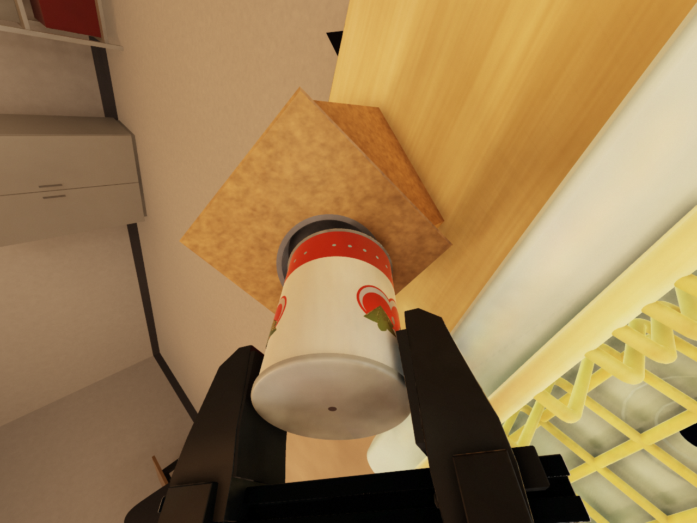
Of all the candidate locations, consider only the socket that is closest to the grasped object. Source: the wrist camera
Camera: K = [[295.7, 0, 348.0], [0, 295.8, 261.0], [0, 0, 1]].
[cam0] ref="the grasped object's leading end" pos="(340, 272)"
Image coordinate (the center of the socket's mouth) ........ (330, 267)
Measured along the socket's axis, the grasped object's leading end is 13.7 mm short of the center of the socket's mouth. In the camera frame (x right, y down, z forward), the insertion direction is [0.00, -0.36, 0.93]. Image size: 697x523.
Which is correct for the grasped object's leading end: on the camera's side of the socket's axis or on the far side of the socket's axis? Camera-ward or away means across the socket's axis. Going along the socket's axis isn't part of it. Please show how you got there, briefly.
Leading end at (340, 272), socket at (330, 267)
Gap along the axis ≈ 13.7 mm
Pushed straight in, it lands at (340, 261)
Its miss has a component of 6.7 px towards the camera
Scale that way ≈ 1.91 px/mm
Offset = 6.7 / 1.91 = 3.5 mm
=> Camera's side

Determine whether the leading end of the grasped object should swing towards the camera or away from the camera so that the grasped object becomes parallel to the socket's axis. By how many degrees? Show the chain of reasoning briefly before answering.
Leading end at (340, 272)
50 mm back along its center line: (334, 377)
If it were straight, that would be at (335, 342)
The difference has a component of 40.2 px away from the camera
At about 2.75 px/mm, that's 40.2 / 2.75 = 14.6 mm
Its tail end leans asin(14.6 / 50) = 17° that way, so its leading end points towards the camera
=> 17 deg away

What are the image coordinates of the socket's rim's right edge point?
(378, 272)

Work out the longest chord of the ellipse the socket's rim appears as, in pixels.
97

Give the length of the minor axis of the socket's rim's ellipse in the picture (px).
89

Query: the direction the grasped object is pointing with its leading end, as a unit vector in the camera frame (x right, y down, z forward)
[0.02, -0.62, 0.79]

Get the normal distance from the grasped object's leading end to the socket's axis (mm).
6.0
